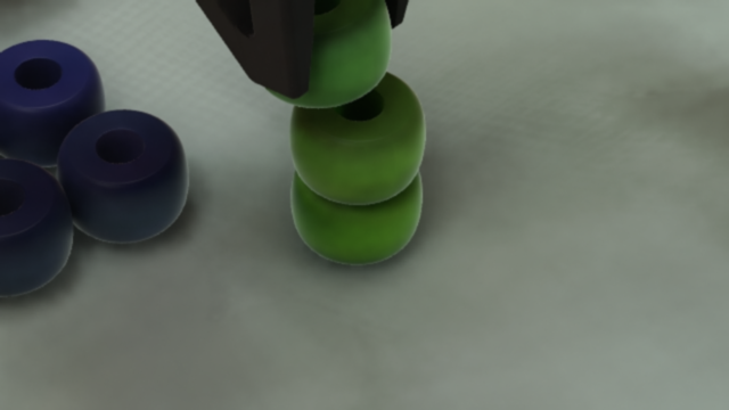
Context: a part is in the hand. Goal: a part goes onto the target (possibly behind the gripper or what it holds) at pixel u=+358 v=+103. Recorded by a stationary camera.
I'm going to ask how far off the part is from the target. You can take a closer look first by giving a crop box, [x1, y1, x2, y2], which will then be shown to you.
[180, 0, 540, 360]
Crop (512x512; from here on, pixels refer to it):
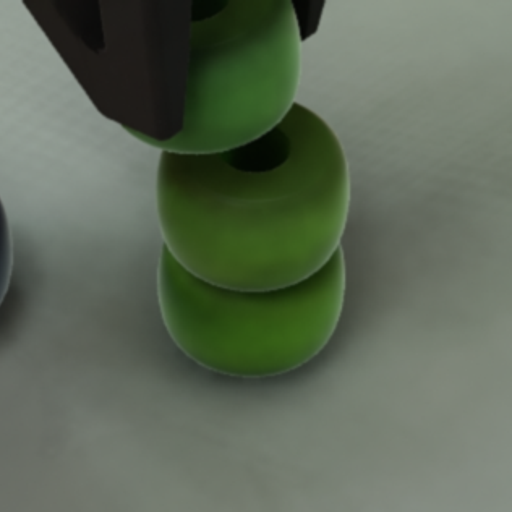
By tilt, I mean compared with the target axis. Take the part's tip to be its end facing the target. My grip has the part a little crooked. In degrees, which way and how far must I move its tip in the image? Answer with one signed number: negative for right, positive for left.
7°
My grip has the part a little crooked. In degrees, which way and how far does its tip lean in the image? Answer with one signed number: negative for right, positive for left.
-7°
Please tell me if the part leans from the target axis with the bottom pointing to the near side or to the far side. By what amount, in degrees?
Near side, 4°
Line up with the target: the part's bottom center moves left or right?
Right
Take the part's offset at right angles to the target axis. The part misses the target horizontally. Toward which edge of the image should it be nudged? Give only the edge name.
right
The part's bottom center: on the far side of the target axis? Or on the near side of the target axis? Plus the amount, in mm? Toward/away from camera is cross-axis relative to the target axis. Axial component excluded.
Near side, 0.3 mm
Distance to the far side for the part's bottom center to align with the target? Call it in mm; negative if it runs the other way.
0.3
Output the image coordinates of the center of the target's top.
(253, 146)
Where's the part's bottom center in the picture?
(205, 103)
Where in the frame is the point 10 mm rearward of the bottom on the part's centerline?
(198, 47)
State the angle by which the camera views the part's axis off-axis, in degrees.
52°
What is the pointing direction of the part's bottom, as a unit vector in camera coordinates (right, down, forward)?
[0.09, 0.73, 0.67]
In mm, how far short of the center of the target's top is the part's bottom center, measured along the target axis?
8.6 mm
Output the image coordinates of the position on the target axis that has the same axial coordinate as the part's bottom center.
(255, 102)
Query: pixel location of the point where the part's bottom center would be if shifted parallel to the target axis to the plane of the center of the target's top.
(205, 146)
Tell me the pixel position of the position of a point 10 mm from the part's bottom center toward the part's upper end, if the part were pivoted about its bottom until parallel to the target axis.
(206, 50)
